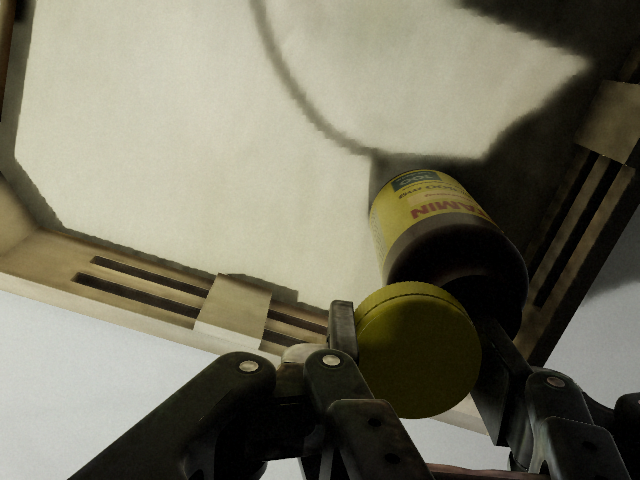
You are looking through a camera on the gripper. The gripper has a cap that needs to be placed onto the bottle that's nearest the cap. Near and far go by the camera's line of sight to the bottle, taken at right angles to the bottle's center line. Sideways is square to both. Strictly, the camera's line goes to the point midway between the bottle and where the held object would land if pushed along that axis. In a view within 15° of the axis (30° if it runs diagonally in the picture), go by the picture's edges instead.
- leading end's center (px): [408, 340]
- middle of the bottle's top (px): [471, 320]
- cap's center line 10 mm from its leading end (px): [413, 355]
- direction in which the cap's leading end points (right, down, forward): [0.02, -0.28, 0.96]
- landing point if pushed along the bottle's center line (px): [406, 332]
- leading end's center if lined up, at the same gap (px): [475, 327]
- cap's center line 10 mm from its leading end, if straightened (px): [413, 357]
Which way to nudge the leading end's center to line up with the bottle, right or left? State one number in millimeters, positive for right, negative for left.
21
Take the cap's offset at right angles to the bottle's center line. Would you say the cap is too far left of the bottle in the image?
Yes
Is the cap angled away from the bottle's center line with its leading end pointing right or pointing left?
left
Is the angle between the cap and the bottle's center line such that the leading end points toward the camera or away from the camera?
away
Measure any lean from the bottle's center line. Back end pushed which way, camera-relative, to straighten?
Away from the camera.
